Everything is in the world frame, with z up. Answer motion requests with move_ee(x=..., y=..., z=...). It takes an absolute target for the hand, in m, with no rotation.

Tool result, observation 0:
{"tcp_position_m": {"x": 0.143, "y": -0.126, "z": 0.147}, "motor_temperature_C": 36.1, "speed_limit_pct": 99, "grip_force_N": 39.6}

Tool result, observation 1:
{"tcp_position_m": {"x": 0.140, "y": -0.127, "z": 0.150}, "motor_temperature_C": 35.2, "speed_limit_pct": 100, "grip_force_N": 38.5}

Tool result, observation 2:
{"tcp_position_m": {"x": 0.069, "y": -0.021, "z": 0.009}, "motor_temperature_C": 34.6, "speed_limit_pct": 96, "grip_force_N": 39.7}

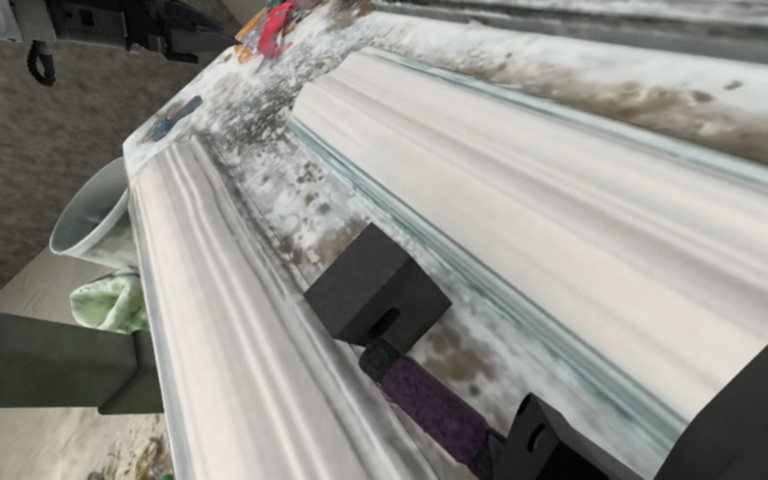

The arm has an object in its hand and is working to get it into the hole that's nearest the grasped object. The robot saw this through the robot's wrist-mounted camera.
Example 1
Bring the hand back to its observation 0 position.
move_ee(x=0.143, y=-0.126, z=0.147)

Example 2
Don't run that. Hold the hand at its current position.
move_ee(x=0.069, y=-0.021, z=0.009)
